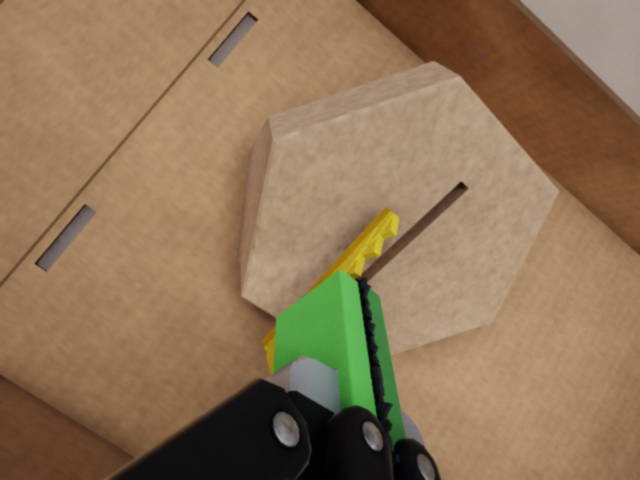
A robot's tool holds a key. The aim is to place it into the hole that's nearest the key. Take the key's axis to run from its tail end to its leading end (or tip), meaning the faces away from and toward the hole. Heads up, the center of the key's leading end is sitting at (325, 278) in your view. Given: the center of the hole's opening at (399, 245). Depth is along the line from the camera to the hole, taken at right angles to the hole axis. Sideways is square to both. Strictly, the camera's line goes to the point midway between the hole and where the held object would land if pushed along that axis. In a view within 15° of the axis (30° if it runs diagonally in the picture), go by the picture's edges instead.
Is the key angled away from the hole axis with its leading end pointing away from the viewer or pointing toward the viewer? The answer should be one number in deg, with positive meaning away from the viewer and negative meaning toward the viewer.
3.6

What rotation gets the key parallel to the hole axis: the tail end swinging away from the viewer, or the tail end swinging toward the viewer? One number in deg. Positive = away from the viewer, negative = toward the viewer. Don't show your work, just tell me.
3.6

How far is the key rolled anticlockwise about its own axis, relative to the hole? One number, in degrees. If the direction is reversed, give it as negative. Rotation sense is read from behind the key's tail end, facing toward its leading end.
-1.4

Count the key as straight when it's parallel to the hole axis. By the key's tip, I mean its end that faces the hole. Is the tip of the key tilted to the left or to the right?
The tip is tilted to the left.

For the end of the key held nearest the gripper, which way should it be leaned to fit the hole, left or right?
left
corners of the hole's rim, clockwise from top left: (336, 297), (461, 181), (469, 188), (344, 302)
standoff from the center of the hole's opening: 12.7 mm
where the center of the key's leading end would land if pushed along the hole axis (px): (318, 253)
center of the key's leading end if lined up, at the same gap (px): (413, 269)
